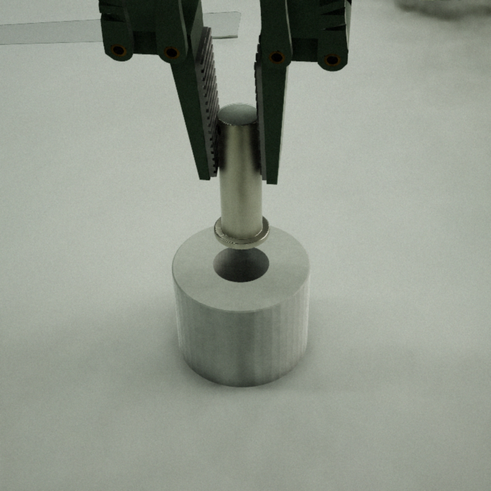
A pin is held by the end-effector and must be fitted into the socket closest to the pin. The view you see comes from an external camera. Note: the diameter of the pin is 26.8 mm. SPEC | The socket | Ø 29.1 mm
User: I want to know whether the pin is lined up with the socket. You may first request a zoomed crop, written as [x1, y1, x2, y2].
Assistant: [120, 90, 390, 360]
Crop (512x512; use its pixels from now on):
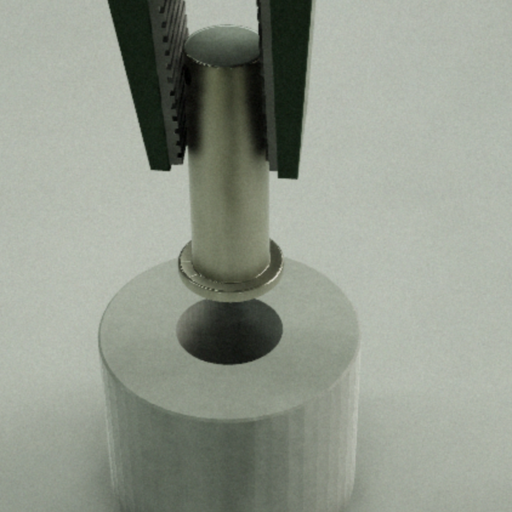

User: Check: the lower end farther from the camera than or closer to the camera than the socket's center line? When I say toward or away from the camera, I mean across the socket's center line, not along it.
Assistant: Closer

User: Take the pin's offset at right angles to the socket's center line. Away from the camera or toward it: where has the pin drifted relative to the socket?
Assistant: Toward it

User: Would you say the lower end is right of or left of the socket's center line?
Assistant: Right

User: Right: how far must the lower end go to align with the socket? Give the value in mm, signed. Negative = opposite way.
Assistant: -0.8
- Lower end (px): (231, 269)
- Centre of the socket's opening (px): (229, 328)
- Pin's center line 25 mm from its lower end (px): (229, 189)
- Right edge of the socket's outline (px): (282, 327)
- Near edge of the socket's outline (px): (230, 364)
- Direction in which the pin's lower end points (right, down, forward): [0.02, 0.77, 0.64]
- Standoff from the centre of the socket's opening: 29.7 mm
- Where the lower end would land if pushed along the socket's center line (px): (233, 356)
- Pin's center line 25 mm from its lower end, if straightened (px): (229, 189)
